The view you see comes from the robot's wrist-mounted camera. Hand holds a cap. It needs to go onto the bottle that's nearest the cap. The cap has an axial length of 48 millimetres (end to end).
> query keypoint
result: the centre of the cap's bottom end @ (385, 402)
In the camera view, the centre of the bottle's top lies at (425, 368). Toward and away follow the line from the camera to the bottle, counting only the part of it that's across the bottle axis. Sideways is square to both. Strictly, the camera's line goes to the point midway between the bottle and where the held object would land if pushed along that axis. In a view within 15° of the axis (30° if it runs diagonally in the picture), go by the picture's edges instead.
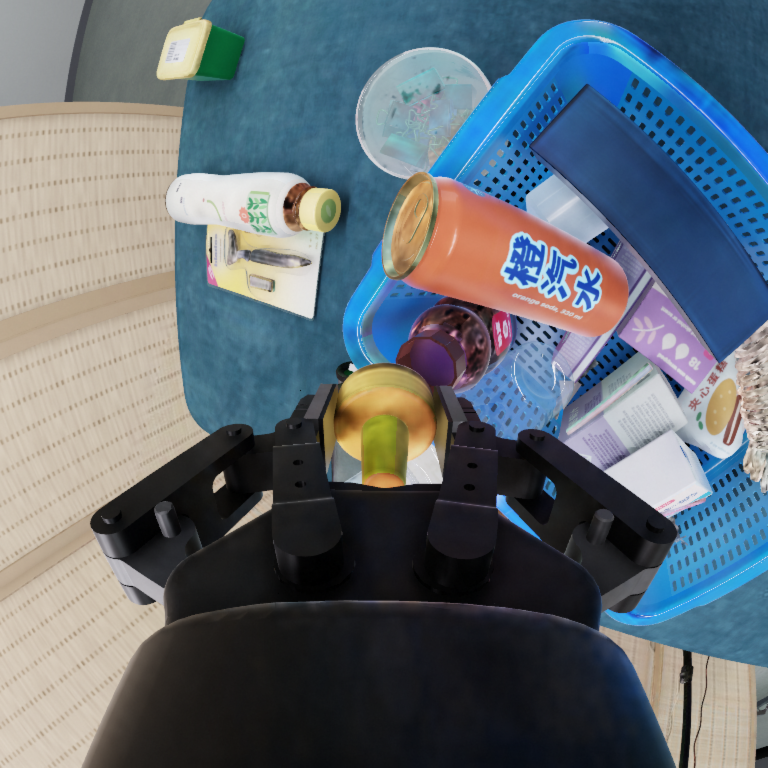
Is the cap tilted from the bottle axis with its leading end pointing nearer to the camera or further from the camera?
Further
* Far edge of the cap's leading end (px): (357, 430)
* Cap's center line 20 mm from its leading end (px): (384, 432)
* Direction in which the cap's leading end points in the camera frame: [0.01, -0.55, 0.83]
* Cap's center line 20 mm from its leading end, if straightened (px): (361, 422)
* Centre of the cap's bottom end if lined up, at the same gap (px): (385, 401)
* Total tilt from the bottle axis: 29°
